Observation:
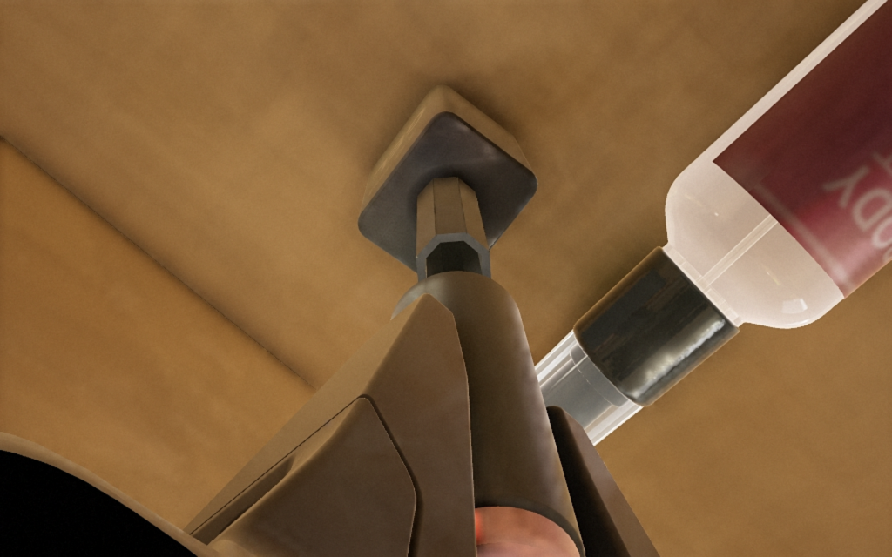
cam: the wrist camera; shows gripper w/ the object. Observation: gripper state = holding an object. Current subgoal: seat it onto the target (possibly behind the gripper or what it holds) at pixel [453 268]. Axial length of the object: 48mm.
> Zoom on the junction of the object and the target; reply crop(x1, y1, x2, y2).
crop(190, 67, 680, 557)
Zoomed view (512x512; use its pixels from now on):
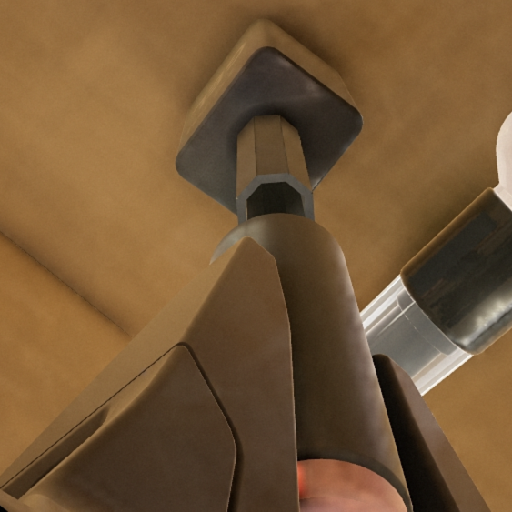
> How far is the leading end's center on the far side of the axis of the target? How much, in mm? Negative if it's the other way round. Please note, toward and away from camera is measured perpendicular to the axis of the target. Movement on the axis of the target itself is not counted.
-3
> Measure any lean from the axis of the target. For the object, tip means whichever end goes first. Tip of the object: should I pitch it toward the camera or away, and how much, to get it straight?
Away, 5°
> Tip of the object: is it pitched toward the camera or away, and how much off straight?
Toward, 5°
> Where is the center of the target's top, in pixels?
[275, 210]
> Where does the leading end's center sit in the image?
[277, 276]
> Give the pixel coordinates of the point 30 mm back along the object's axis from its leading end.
[299, 430]
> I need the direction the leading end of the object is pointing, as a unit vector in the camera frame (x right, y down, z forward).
[-0.06, -0.42, 0.91]
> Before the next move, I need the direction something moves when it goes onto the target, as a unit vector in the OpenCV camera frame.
[-0.03, -0.34, 0.94]
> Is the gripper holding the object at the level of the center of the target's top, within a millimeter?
no
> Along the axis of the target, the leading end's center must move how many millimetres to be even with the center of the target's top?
32 mm
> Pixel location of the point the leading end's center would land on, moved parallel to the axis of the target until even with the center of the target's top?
[270, 195]
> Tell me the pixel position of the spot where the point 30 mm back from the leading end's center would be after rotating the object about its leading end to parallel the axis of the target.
[289, 406]
